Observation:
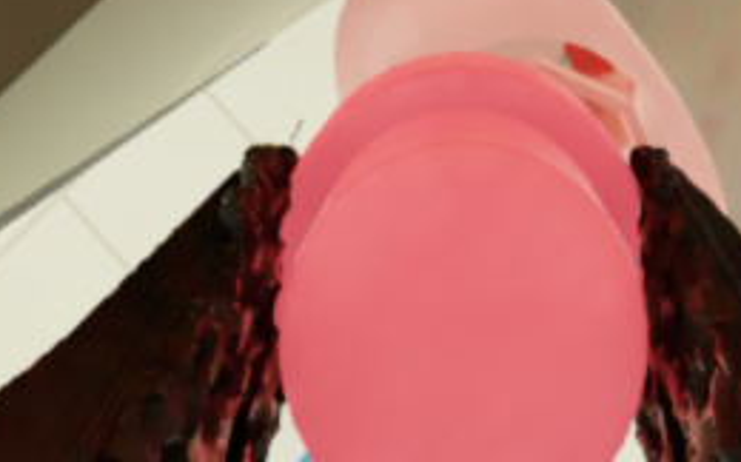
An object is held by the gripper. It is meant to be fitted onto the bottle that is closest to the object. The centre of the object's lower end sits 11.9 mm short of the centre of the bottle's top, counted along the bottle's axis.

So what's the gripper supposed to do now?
Tilt the object's back end 3° away from the camera, pivoting on its leading end. Move the object 8.7 mm right and 1.2 mm away from the camera. Then push it straight on.
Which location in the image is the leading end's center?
(462, 234)
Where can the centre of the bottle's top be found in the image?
(539, 201)
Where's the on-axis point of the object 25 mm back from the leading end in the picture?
(463, 329)
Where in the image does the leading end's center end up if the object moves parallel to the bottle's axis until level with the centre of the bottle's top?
(463, 198)
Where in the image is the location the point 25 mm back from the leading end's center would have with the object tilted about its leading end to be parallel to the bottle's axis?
(458, 351)
